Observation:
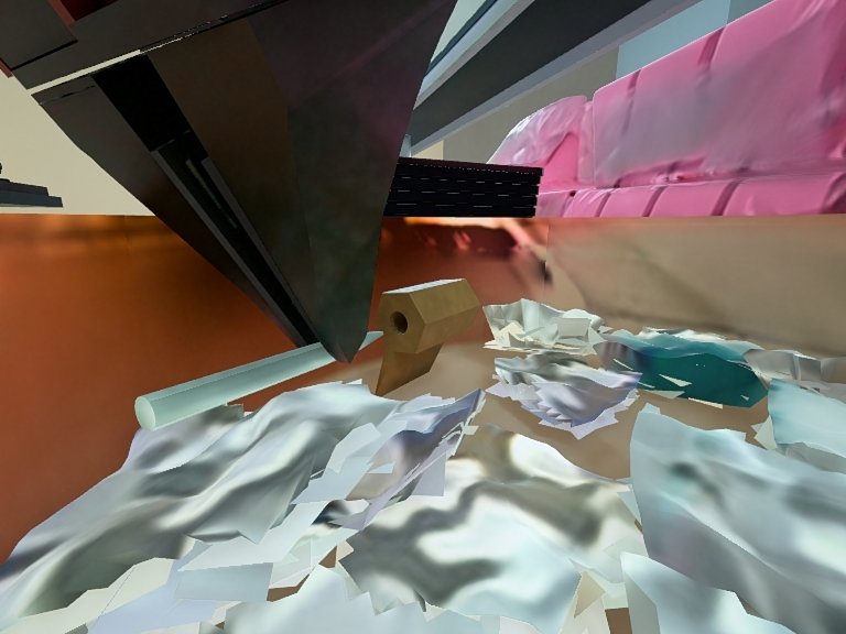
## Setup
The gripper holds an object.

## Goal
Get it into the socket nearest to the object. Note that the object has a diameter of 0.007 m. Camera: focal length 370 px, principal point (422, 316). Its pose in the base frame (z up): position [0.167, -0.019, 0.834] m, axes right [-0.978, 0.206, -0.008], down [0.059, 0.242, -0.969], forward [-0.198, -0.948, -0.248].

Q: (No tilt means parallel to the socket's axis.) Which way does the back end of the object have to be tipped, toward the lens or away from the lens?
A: Away from the lens

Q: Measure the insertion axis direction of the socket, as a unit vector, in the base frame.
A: [-0.76, -0.65, 0.00]

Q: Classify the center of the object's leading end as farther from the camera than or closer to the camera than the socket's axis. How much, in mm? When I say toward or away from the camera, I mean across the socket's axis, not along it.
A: 0 mm

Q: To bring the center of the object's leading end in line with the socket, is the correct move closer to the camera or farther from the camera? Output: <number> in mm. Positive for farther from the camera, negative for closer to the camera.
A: 0

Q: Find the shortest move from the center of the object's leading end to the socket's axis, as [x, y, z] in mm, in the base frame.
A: [0.5, -0.6, 1.5]

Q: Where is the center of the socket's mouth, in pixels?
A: (398, 323)

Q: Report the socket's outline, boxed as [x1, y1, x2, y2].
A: [389, 311, 407, 334]

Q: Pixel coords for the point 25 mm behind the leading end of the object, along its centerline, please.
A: (336, 348)

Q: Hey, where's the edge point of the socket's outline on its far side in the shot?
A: (390, 325)

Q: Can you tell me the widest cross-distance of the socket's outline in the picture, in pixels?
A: 24

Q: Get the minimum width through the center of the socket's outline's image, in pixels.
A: 17

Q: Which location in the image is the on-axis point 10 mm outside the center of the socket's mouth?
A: (380, 328)

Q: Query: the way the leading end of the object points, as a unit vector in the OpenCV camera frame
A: [0.47, -0.16, 0.87]

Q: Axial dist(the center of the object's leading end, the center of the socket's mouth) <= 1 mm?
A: no

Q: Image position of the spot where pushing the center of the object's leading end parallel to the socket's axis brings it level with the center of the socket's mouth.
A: (400, 327)
